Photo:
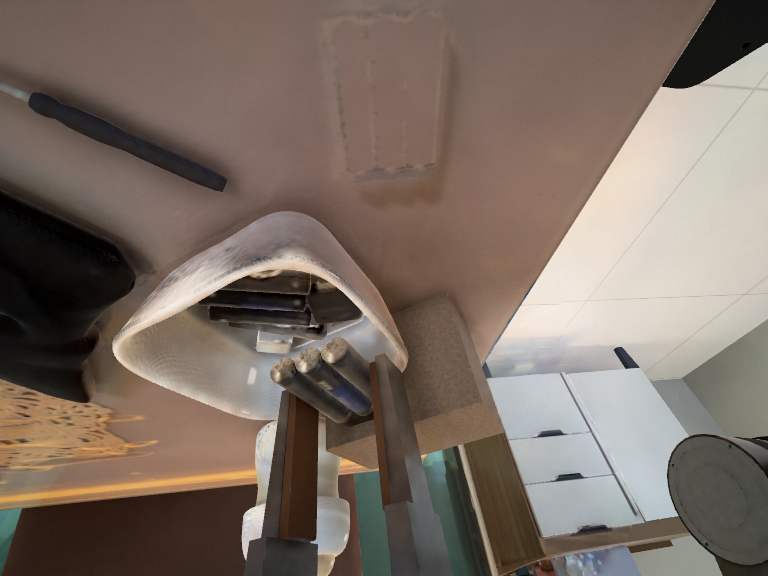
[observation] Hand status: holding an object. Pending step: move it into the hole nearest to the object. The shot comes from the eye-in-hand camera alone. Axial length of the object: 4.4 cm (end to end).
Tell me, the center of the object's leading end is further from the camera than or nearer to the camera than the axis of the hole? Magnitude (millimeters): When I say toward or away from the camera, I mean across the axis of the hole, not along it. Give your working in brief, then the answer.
Leading end at [365, 405], hole at [371, 408]
Gap along the axis ≈ 12.9 mm
Pushed straight in, it lands at [379, 415]
Its miss has a component of 11.1 px nearer to the camera
Scale that way ≈ 1.86 px/mm
Offset = 11.1 / 1.86 = 6.0 mm
=> nearer, 6.0 mm
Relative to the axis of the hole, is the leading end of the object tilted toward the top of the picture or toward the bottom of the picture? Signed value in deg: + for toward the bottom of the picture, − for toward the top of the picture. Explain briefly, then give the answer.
Leading end at [365, 405]
30 mm back along its center line: [327, 375]
If it were straight, that would be at [325, 378]
The difference has a component of 3.7 px toward the top of the picture
At about 2.89 px/mm, that's 3.7 / 2.89 = 1.3 mm
Its back end leans asin(1.3 / 30) = 2° that way, so its leading end points toward the bottom of the picture
=> 2
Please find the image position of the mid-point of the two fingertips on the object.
[342, 384]
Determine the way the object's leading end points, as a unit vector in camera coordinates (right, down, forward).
[0.43, 0.60, 0.68]
